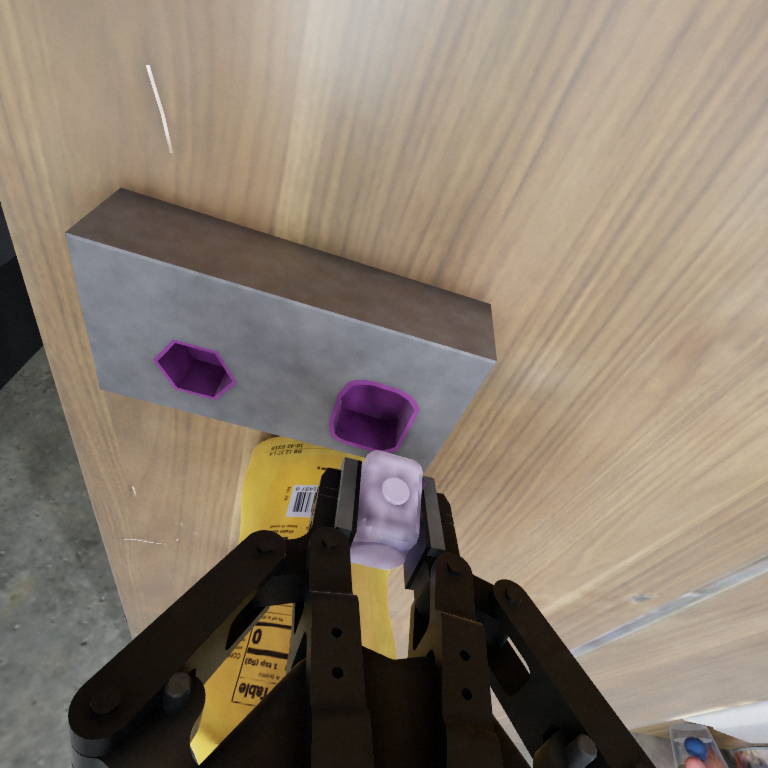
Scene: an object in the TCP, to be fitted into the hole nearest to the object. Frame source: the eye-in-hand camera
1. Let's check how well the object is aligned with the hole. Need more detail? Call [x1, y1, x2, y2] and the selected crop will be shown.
[270, 350, 540, 620]
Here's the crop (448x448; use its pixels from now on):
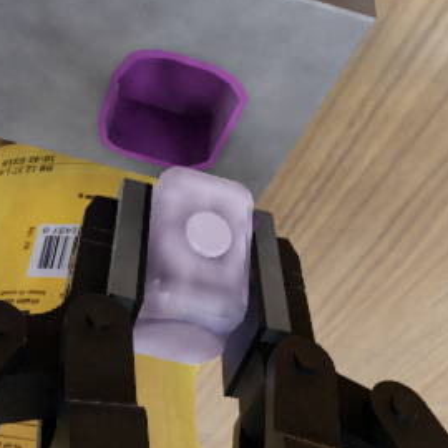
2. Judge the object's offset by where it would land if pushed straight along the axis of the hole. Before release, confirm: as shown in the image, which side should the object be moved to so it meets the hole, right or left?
Left
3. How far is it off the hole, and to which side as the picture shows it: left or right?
8.7 mm to the right
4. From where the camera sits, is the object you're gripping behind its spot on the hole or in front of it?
Behind
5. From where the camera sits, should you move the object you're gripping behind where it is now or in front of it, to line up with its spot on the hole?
In front
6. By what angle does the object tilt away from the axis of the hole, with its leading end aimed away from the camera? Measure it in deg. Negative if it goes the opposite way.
-4
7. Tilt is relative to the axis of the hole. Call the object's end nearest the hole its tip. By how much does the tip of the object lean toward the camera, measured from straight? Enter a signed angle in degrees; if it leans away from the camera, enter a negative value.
4°
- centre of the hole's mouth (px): (168, 114)
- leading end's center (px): (192, 202)
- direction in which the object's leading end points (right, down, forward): [0.10, -0.74, 0.66]
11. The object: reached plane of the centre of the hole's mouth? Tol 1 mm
no
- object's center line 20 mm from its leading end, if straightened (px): (183, 278)
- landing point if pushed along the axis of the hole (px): (201, 123)
